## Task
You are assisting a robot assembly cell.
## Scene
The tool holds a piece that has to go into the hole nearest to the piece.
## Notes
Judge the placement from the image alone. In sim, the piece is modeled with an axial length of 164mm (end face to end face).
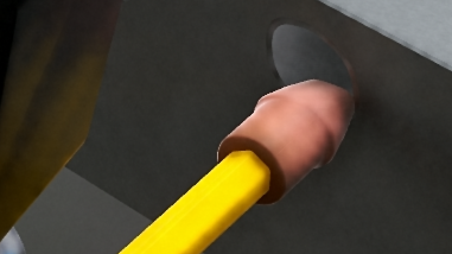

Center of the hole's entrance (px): (312, 70)
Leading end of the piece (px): (333, 95)
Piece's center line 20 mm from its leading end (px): (259, 163)
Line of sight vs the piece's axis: 46 degrees
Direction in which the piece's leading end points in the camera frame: [0.53, -0.50, 0.69]
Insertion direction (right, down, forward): [0.69, -0.47, 0.55]
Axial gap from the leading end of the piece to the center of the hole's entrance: 3 mm
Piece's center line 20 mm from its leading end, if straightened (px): (236, 159)
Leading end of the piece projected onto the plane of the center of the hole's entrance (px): (345, 87)
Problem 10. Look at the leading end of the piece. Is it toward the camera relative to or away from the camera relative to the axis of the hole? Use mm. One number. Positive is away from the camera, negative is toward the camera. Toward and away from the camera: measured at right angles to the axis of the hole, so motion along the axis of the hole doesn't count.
-5
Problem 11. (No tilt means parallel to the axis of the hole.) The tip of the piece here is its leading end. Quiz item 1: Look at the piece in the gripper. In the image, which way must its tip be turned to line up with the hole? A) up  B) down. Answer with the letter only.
B
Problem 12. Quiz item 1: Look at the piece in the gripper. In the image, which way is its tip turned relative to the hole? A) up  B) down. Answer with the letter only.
A
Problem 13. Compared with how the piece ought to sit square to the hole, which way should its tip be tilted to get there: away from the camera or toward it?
Toward it
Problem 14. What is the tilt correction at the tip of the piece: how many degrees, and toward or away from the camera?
11° toward the camera
